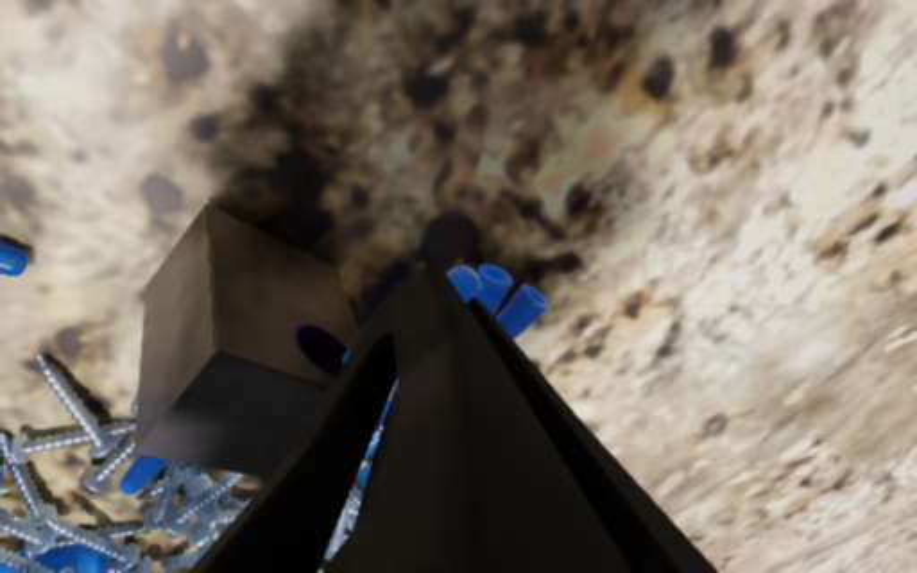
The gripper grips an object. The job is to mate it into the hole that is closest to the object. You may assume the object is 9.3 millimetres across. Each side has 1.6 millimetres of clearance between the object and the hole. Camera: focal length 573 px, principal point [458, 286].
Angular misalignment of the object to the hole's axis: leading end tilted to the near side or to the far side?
far side
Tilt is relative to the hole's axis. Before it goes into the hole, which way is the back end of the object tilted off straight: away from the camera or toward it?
The back end is tilted 2.5° toward the camera.
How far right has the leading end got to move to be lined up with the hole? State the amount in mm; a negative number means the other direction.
-7.8
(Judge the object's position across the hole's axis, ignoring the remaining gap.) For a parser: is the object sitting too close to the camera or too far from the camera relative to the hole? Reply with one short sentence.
It is too close to the camera.
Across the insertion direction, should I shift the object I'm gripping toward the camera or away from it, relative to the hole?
I should shift it away from the camera.
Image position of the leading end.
[362, 373]
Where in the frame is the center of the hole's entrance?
[325, 350]
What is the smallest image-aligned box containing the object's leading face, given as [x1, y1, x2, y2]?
[341, 352, 381, 394]
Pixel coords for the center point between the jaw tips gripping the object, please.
[428, 303]
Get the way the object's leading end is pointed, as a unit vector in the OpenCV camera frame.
[-0.71, 0.63, 0.30]
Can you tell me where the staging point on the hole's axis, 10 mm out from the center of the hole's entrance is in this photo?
[358, 313]
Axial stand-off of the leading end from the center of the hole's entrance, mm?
3.0 mm
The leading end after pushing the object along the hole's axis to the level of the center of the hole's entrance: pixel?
[352, 384]
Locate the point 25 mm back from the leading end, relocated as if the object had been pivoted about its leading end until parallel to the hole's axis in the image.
[452, 275]
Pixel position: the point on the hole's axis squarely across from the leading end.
[335, 339]
